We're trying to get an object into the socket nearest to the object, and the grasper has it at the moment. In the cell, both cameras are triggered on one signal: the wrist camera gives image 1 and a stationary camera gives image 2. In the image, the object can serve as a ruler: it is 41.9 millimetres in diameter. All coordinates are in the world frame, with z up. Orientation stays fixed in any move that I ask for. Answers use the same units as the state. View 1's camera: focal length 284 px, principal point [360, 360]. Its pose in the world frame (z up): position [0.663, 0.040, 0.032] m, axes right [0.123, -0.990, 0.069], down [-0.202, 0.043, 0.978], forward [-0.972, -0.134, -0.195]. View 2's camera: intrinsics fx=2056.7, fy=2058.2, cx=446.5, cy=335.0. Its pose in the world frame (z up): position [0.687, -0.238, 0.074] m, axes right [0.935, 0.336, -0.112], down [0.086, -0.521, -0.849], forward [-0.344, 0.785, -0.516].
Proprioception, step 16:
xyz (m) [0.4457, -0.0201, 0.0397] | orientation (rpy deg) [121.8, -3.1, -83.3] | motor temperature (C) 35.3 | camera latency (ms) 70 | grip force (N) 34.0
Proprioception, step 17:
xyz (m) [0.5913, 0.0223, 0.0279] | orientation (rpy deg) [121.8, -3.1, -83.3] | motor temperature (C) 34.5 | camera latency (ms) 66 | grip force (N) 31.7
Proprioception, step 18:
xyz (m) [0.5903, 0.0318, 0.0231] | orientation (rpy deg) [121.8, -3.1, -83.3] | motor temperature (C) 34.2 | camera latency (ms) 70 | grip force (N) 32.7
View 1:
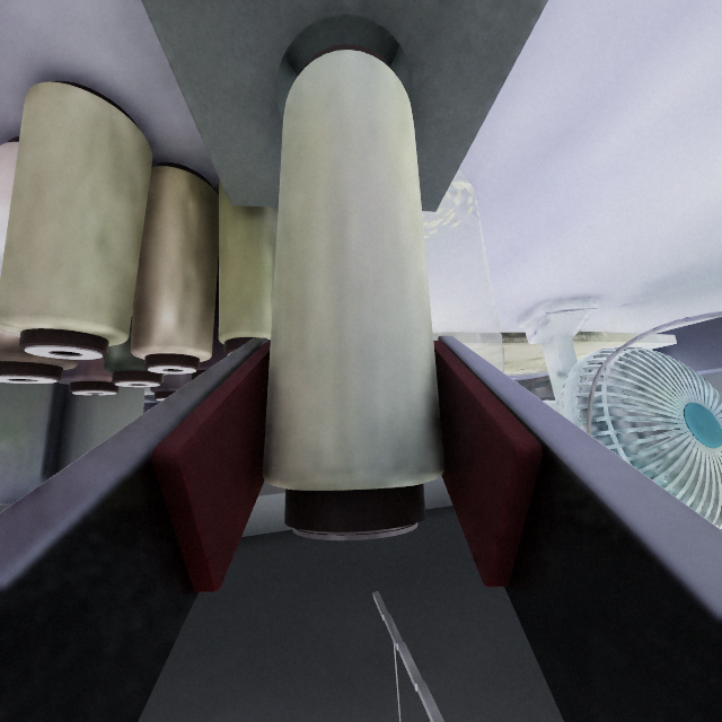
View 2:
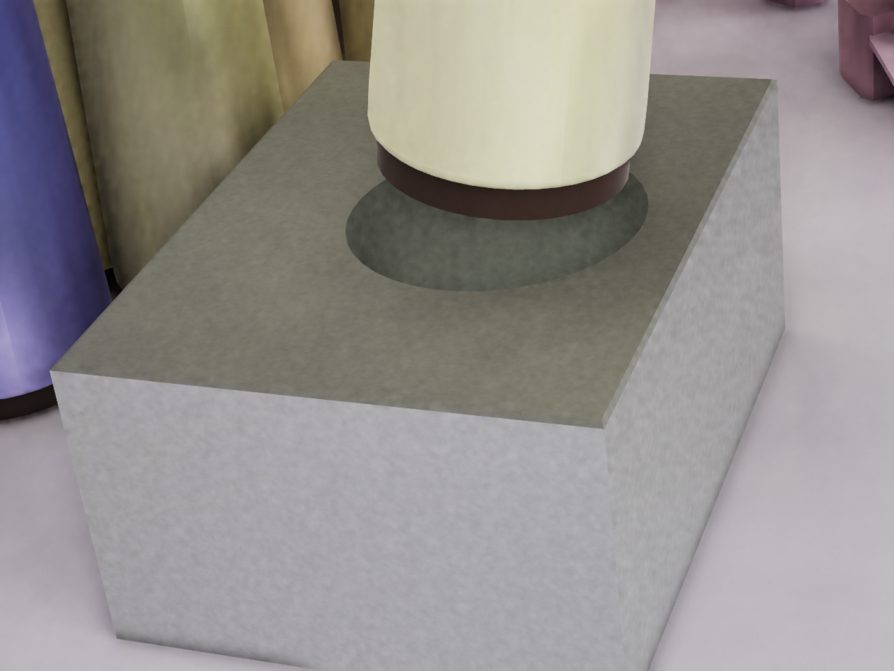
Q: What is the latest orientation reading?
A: [121.8, -3.1, -83.3]
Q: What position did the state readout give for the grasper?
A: [0.5903, 0.0318, 0.0231]
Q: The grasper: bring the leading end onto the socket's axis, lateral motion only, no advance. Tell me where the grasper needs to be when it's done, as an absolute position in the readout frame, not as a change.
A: [0.5881, 0.0320, 0.0231]
